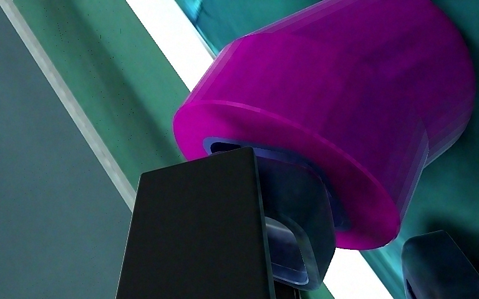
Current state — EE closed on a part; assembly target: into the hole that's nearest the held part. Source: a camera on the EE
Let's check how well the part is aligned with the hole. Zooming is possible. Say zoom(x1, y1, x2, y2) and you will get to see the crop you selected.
zoom(120, 29, 390, 299)
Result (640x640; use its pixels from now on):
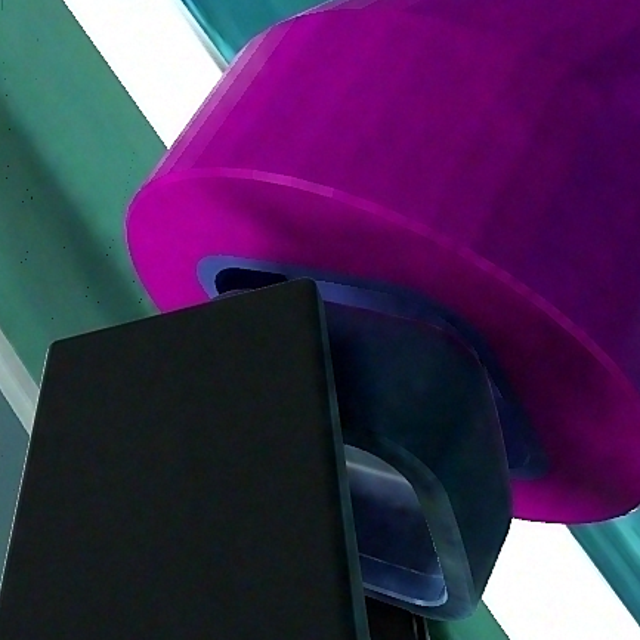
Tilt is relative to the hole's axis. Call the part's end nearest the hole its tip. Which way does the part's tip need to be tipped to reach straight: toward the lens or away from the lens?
Toward the lens, by 9°.
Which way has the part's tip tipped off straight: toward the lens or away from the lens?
Away from the lens, by 9°.
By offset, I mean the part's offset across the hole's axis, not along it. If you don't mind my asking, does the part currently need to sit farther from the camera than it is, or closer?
farther
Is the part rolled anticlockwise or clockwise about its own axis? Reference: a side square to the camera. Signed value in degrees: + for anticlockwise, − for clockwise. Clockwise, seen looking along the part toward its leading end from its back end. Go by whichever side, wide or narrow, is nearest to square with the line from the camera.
29
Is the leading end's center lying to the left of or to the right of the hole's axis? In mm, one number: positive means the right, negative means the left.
1.0
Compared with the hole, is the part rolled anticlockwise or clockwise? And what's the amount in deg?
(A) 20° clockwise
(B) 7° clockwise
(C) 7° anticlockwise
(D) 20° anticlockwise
B
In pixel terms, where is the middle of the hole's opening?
[369, 371]
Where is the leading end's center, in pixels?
[374, 383]
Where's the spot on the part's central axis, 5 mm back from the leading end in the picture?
[353, 421]
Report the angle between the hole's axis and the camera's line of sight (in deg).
67°
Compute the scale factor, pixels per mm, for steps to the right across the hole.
9.0
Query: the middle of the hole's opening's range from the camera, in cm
11.5 cm
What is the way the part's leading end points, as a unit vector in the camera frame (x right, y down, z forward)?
[0.46, -0.70, 0.55]
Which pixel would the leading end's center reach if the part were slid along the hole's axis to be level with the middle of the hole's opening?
[394, 345]
